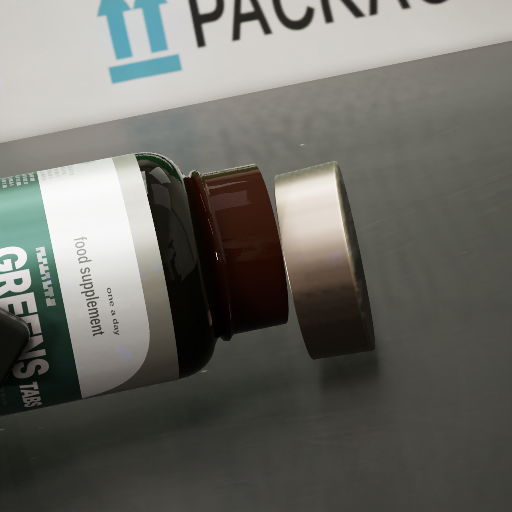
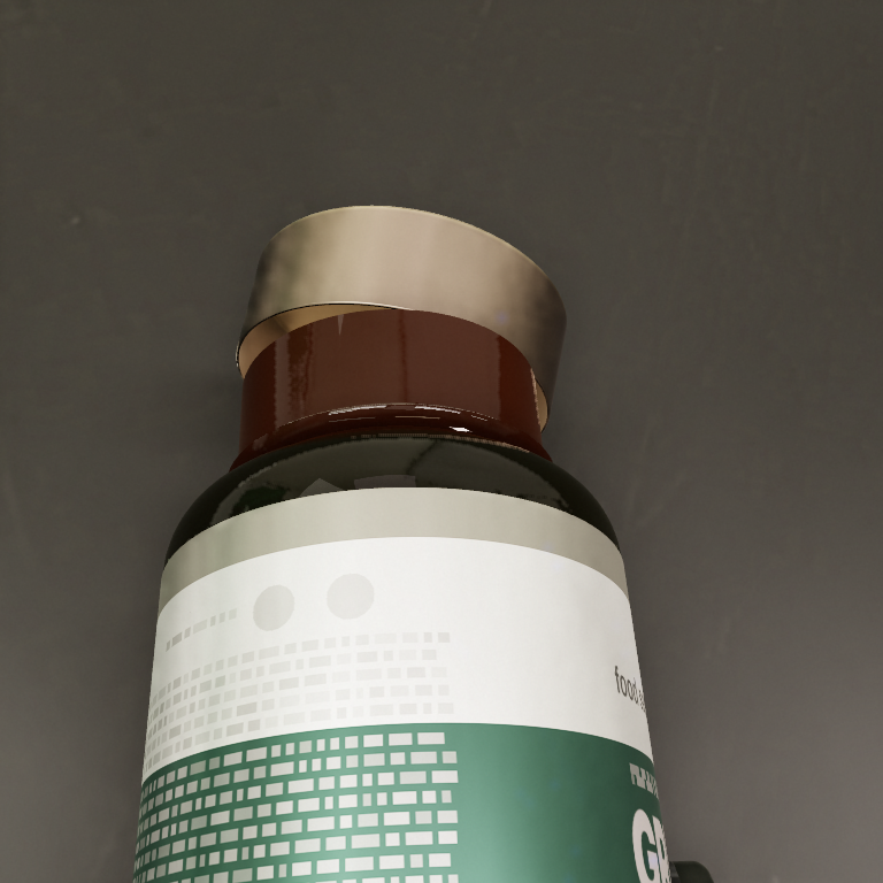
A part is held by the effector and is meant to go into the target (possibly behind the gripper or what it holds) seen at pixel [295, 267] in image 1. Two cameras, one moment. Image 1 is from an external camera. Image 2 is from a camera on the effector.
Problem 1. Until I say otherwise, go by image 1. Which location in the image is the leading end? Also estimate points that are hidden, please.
x=269, y=243

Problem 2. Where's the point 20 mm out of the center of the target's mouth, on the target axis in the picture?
x=225, y=281

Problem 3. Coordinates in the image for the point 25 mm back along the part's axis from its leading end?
x=181, y=261

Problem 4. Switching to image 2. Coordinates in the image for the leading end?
x=390, y=398

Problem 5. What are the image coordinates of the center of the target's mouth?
x=392, y=394

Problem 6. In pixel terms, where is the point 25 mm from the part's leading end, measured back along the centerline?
x=394, y=545

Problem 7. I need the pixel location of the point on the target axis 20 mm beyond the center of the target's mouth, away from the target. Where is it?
x=368, y=504

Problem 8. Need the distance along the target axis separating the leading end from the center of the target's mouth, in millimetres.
5.5

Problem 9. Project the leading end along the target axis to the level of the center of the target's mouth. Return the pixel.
x=396, y=369

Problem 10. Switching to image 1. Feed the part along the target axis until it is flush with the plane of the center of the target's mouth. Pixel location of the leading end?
x=288, y=240

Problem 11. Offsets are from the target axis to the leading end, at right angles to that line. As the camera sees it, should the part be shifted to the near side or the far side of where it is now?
the far side

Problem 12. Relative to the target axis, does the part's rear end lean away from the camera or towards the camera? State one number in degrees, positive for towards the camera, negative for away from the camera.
13
